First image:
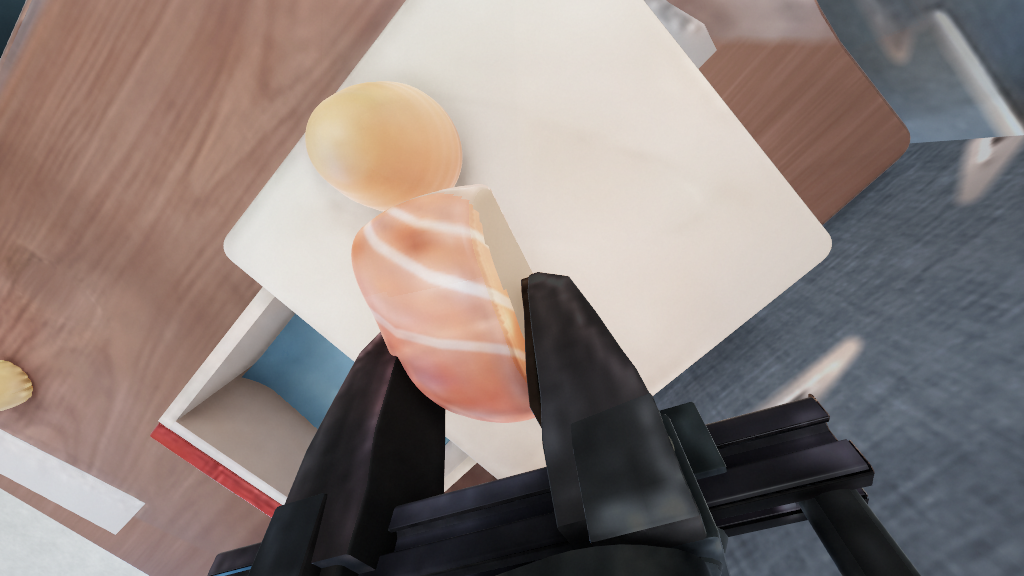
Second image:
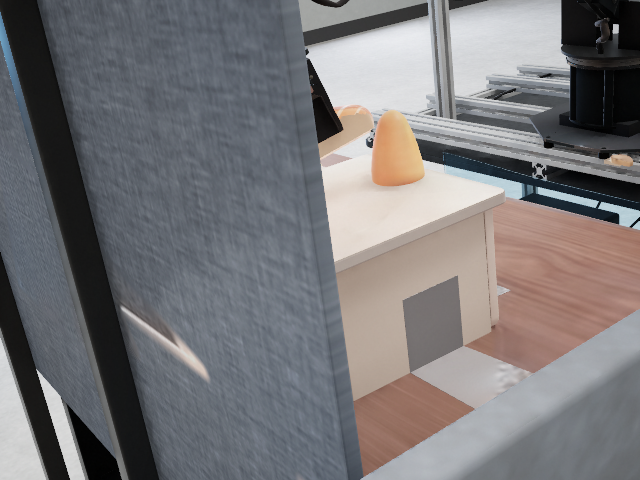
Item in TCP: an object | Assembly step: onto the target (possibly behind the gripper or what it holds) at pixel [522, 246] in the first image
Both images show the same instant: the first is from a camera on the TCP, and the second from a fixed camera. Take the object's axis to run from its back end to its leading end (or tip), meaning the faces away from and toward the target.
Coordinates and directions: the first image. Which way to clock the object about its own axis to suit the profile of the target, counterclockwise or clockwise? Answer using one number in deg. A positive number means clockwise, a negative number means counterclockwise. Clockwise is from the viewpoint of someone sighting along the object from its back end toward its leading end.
-24
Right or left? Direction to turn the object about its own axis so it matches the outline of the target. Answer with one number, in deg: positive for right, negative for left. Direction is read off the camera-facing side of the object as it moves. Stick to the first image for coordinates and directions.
-24
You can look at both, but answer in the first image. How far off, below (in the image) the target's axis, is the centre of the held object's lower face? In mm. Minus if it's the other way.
3.4
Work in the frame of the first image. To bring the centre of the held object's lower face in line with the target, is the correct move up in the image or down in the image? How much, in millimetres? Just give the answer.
up, 3.4 mm
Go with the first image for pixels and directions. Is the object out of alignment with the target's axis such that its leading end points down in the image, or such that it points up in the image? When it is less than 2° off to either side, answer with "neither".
up
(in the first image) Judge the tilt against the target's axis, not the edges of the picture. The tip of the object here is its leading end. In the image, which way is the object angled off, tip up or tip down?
Tip up
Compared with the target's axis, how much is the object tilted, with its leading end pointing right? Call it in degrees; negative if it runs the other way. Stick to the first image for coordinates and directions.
8
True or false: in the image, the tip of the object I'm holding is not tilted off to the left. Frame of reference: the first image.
True
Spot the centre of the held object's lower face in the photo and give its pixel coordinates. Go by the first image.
(480, 283)
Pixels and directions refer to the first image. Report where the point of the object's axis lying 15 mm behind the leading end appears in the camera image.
(465, 325)
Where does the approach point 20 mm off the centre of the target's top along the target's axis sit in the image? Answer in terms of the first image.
(522, 260)
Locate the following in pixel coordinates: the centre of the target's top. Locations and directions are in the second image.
(347, 199)
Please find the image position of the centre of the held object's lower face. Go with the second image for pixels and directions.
(339, 148)
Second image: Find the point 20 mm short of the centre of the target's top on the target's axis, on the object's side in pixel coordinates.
(344, 170)
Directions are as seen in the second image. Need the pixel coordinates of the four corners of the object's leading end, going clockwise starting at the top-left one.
(303, 168), (371, 129), (378, 127), (306, 168)
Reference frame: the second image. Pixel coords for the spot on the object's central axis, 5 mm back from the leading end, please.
(335, 141)
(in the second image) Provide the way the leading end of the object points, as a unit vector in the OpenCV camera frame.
[0.49, 0.87, 0.12]
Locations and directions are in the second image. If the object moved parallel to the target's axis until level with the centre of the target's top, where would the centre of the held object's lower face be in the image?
(345, 194)
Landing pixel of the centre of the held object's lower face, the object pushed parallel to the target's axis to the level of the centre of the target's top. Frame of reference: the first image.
(489, 257)
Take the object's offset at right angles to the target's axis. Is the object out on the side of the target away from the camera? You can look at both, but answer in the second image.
Yes
